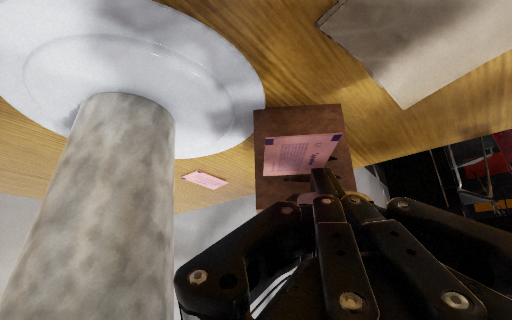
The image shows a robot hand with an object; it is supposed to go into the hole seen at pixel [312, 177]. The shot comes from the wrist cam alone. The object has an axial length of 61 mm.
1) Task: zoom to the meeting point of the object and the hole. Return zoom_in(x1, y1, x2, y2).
zoom_in(210, 70, 370, 230)
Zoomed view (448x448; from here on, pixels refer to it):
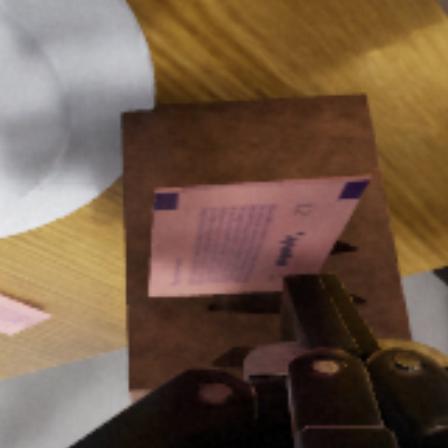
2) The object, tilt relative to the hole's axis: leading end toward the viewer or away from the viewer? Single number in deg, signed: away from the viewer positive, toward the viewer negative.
5
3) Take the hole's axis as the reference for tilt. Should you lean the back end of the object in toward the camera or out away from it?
away
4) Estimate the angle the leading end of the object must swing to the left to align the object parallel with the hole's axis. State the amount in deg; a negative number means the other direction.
-3
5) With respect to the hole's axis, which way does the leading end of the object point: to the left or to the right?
Left
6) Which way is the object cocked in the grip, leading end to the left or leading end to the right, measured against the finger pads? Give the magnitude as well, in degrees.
Left, 1 degree
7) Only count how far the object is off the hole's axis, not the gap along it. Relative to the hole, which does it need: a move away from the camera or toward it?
away
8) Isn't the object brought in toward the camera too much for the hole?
Yes
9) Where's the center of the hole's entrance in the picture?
[286, 302]
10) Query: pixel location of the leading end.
[228, 293]
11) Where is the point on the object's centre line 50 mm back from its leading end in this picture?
[256, 209]
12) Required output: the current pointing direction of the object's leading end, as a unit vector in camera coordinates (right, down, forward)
[0.03, 0.32, 0.95]
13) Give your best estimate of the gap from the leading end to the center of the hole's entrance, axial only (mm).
18.9 mm
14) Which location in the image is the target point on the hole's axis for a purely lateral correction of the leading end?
[297, 272]
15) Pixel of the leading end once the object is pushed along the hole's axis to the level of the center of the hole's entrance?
[223, 321]
